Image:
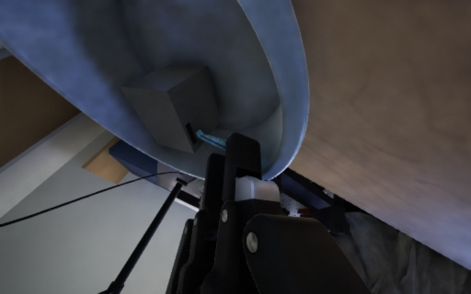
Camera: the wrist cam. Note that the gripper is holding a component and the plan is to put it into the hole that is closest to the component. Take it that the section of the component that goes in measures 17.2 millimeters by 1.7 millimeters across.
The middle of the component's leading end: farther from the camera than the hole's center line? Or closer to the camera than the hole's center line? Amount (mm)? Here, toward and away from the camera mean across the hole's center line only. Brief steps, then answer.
Leading end at (196, 133), hole at (191, 134)
Gap along the axis ≈ 2.8 mm
Pushed straight in, it lands at (193, 132)
Its miss has a component of 1.4 px farther from the camera
Scale that way ≈ 0.79 px/mm
Offset = 1.4 / 0.79 = 1.8 mm
Final answer: Farther, 1.8 mm

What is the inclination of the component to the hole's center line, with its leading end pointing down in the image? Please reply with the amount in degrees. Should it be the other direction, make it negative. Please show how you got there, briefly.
Leading end at (196, 133)
50 mm back along its center line: (253, 157)
If it were straight, that would be at (257, 146)
The difference has a component of 12.2 px down in the image
At about 1.46 px/mm, that's 12.2 / 1.46 = 8.4 mm
Its rear end leans asin(8.4 / 50) = 10° that way, so its leading end points up in the image
Final answer: -10

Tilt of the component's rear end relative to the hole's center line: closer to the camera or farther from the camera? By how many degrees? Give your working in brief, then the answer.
If it were straight, the component would be seen about 55° from end-on
It's seen about 56° from end-on
Its rear end leans 56 - 55 = 1° farther from the camera, so its leading end points closer to the camera
Final answer: Farther, 1 deg

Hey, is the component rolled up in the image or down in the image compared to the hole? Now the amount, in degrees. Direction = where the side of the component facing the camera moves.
Up, 4 deg

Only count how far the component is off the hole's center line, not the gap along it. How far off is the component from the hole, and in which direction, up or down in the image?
1.7 mm up
